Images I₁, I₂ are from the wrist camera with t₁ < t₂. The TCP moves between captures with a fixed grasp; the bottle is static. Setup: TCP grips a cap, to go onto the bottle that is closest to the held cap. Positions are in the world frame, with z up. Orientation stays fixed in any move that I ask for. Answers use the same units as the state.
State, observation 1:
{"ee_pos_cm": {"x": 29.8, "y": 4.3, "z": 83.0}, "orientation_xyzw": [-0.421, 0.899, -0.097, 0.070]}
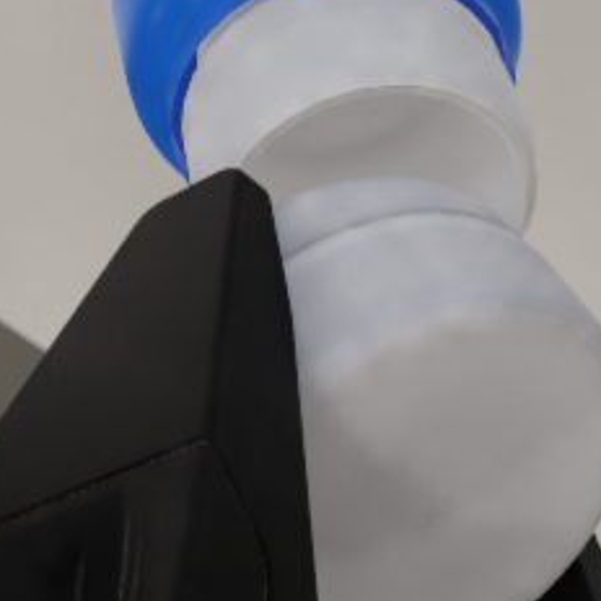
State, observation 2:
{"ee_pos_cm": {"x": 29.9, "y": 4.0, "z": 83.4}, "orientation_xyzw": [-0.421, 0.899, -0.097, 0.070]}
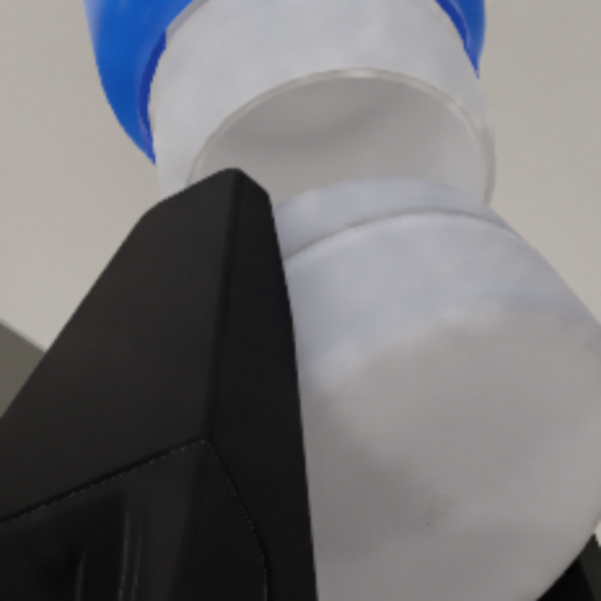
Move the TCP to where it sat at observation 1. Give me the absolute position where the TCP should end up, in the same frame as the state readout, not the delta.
{"x": 29.8, "y": 4.3, "z": 83.0}

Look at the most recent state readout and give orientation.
[-0.421, 0.899, -0.097, 0.070]

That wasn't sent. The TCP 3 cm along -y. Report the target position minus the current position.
{"x": 0.0, "y": -3.0, "z": 0.0}
